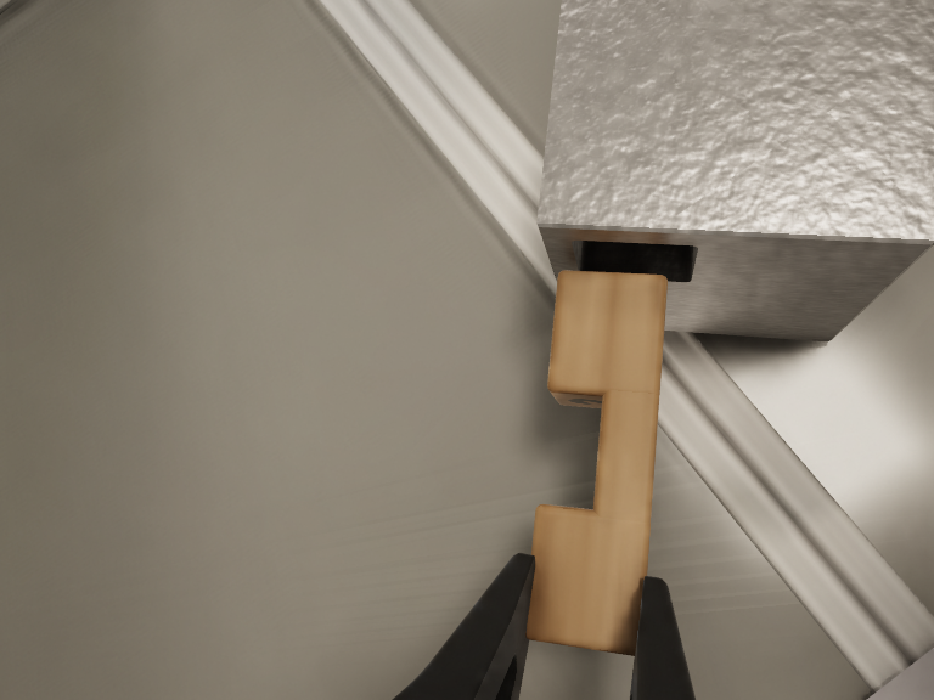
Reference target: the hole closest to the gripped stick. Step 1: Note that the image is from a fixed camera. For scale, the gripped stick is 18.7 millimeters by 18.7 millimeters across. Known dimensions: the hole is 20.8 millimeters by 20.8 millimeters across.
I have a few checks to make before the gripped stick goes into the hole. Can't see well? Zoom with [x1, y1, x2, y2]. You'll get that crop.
[394, 140, 934, 680]
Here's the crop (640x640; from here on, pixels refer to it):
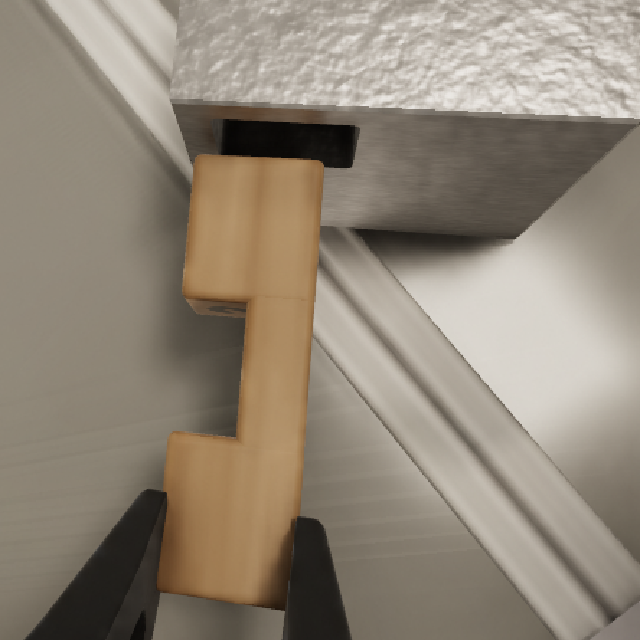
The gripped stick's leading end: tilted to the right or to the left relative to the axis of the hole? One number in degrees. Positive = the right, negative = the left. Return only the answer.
-1
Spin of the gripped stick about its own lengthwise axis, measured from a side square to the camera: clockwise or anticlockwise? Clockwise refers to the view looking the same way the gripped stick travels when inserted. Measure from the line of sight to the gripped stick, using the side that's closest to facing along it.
anticlockwise
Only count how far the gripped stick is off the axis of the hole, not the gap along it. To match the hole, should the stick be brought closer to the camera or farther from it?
Closer
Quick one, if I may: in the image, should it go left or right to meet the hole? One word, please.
right
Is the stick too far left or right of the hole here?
left
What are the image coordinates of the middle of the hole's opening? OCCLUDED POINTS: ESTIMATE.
(284, 145)
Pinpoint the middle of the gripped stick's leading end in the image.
(260, 172)
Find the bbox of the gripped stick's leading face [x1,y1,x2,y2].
[193, 151, 325, 191]
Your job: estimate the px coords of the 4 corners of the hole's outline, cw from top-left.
(209, 118), (361, 125), (351, 169), (220, 161)
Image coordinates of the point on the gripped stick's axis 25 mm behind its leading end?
(247, 333)
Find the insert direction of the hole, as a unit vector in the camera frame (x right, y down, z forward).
[0.12, -0.98, 0.18]
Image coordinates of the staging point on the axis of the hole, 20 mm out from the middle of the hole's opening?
(273, 275)
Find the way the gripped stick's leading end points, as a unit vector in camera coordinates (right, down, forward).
[0.11, -0.98, 0.18]
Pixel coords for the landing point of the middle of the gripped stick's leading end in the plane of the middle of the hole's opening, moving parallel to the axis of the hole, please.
(262, 150)
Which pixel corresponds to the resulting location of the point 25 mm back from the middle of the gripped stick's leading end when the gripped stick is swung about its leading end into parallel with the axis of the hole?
(245, 333)
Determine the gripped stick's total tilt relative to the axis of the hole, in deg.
1
